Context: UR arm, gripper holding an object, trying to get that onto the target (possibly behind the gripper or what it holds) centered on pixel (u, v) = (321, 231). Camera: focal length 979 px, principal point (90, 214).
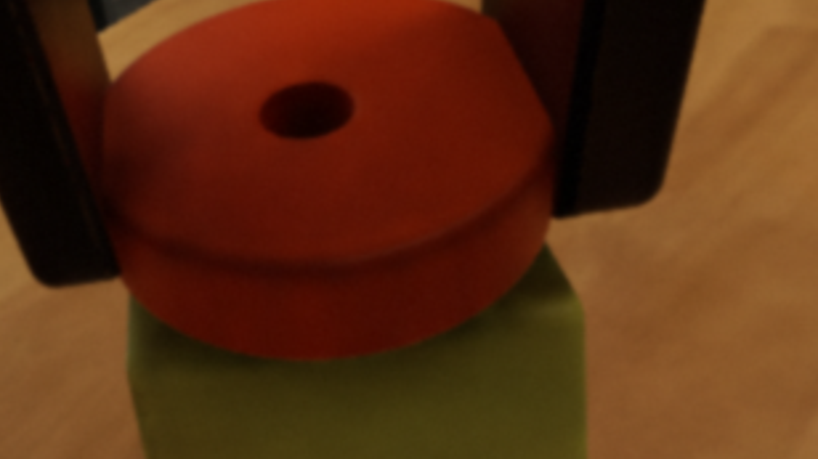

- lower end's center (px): (316, 201)
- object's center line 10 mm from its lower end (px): (305, 105)
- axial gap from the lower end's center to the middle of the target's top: 3.0 mm
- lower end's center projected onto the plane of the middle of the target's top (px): (319, 230)
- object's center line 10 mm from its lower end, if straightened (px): (304, 97)
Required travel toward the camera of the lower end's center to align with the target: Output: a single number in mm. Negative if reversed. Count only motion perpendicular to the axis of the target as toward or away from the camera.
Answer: 0.3
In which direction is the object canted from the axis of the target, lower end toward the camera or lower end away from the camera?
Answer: away
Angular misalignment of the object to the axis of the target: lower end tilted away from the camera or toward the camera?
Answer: away
